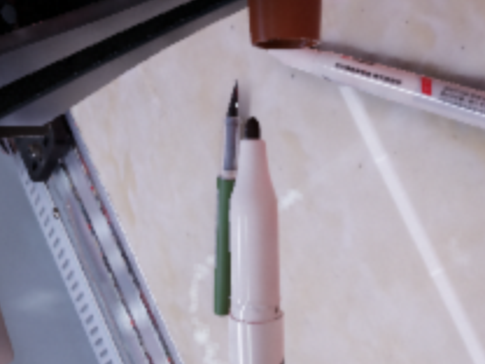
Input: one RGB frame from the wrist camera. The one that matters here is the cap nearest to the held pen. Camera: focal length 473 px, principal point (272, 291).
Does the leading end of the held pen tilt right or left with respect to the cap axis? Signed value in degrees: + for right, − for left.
0.8

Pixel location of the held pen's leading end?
(252, 116)

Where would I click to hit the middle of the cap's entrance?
(285, 44)

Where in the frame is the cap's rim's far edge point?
(284, 49)

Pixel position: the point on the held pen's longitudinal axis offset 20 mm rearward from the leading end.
(254, 242)

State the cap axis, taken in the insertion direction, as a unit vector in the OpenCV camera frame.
[-0.02, -0.94, -0.33]

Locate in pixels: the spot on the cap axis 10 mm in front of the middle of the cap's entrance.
(286, 114)

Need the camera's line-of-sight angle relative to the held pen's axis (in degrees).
87.2

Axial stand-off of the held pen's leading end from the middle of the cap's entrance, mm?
10.3 mm

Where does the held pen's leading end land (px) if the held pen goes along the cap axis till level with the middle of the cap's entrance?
(249, 43)
